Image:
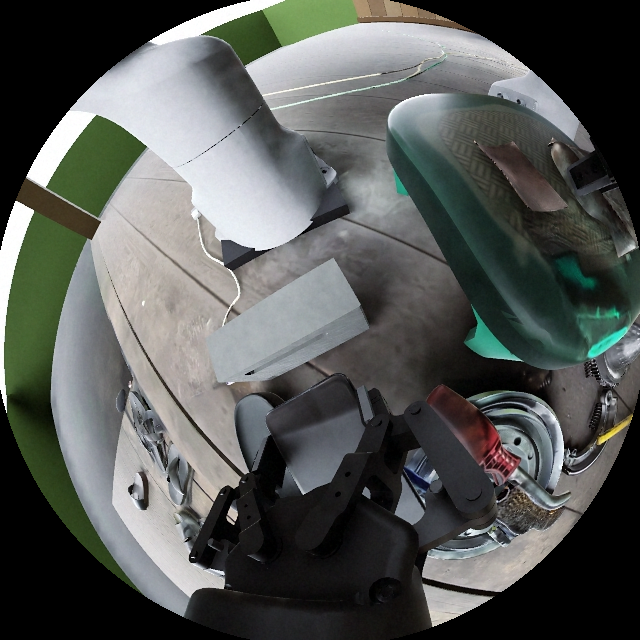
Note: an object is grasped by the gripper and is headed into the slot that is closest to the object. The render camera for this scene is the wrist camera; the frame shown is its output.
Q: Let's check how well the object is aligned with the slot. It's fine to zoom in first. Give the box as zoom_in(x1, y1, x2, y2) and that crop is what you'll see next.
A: zoom_in(170, 220, 420, 470)
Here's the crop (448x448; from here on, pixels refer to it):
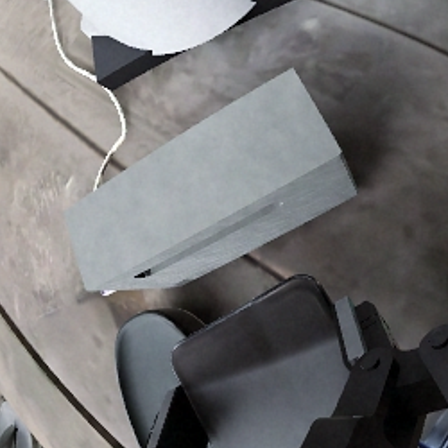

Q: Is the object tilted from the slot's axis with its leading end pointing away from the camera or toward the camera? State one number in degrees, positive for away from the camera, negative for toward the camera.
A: 7

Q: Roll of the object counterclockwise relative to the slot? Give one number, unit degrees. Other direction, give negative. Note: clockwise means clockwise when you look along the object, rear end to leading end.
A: 0

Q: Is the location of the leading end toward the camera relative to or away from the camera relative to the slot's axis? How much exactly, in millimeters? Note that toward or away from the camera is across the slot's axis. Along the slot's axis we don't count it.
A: Hard to tell from this view: somewhere between 17 mm toward and 3 mm toward. I'd look again from closer, or from another side.

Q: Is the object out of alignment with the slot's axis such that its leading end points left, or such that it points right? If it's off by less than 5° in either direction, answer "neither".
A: neither

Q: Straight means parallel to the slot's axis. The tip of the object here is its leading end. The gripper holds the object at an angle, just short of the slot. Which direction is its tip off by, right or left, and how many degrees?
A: Left, 3 degrees
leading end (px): [233, 311]
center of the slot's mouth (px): [204, 243]
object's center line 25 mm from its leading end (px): [262, 367]
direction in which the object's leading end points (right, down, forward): [-0.47, -0.78, 0.41]
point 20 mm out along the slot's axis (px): [222, 286]
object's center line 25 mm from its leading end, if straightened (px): [259, 368]
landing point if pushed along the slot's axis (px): [202, 239]
